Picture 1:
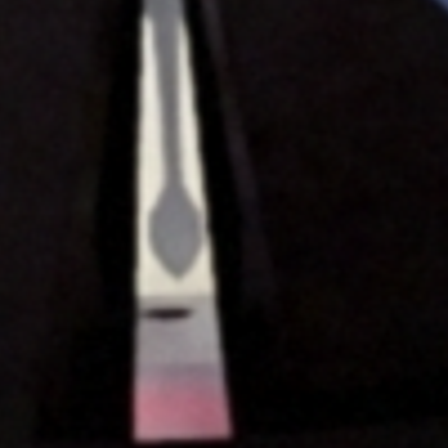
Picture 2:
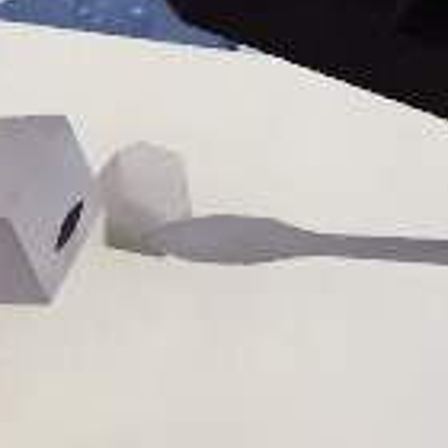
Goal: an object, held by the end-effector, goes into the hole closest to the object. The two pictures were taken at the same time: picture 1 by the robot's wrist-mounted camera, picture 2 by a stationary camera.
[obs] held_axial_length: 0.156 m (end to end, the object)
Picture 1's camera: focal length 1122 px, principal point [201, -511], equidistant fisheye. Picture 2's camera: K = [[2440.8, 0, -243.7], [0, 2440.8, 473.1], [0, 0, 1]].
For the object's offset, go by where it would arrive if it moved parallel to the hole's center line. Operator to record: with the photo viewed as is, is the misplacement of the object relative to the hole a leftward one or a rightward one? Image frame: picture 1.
Rightward
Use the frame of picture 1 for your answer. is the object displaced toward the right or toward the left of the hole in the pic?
toward the right
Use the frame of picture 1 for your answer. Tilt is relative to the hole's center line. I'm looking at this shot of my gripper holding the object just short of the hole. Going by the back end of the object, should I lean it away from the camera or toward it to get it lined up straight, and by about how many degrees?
Toward the camera, 4°
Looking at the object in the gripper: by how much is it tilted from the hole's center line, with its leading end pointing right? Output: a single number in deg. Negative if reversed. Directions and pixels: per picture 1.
-1
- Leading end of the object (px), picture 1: [178, 281]
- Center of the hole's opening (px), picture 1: [167, 313]
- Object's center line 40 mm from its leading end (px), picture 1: [168, 72]
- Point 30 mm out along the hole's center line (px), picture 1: [155, 189]
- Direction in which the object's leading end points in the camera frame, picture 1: [0.02, 0.99, 0.17]
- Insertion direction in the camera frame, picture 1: [0.03, 0.97, 0.24]
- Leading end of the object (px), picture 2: [137, 233]
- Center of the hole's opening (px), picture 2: [69, 225]
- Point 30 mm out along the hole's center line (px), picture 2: [322, 223]
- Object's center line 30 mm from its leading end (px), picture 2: [407, 251]
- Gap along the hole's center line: 9.6 mm
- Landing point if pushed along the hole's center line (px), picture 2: [60, 234]
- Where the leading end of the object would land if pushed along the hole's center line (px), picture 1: [181, 316]
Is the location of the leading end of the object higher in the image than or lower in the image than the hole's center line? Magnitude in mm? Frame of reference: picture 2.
Lower, 0.9 mm
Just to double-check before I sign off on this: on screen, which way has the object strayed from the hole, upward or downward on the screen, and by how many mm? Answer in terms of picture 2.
Downward, 0.9 mm
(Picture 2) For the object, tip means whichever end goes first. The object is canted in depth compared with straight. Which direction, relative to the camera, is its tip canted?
Toward the camera
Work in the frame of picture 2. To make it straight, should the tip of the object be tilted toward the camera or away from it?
The tip should be tilted 2° away from the camera.
